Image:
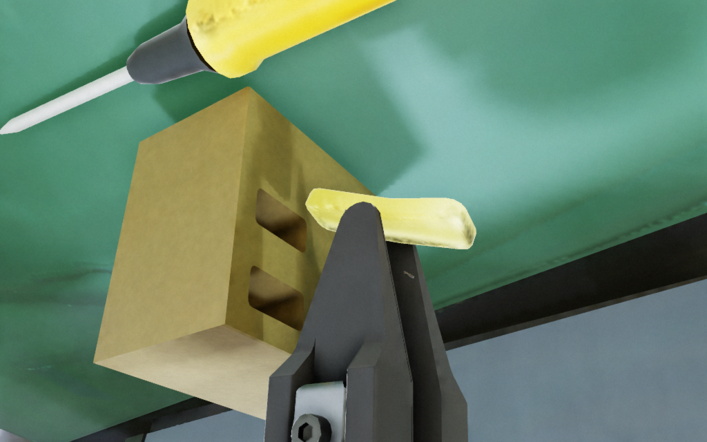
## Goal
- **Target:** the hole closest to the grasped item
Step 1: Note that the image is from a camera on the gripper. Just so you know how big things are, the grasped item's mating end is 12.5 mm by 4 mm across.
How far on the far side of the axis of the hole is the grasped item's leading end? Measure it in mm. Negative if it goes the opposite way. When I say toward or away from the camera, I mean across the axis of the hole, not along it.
-2.4
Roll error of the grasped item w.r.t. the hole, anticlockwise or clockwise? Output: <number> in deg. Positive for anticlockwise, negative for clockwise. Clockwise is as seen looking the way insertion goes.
-6
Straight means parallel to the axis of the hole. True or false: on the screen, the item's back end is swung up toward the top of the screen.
False
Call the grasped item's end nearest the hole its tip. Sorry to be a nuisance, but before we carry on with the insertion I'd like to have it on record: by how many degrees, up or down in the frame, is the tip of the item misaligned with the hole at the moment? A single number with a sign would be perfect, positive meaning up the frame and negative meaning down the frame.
+22°
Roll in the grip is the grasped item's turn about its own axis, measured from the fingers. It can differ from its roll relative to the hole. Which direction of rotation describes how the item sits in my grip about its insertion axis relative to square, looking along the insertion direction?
Clockwise
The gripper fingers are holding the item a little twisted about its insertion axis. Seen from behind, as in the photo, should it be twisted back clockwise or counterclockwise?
Counterclockwise
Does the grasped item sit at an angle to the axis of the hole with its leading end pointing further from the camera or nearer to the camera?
Further
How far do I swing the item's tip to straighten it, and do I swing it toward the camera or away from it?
9°, toward the camera
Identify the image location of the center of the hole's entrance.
(282, 221)
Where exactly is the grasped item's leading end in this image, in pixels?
(315, 209)
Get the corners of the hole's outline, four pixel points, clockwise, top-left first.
(257, 186), (307, 221), (305, 255), (254, 221)
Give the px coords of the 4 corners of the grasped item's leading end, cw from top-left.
(307, 187), (329, 214), (322, 230), (299, 203)
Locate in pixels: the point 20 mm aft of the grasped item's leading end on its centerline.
(397, 219)
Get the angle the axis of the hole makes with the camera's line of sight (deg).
56
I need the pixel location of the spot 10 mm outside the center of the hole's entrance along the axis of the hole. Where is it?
(318, 207)
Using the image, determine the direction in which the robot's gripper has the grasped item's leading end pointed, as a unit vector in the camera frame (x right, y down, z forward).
[-0.83, -0.11, 0.54]
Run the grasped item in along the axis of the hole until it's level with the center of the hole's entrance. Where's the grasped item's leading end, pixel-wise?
(276, 223)
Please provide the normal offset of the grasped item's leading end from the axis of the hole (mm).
2.4
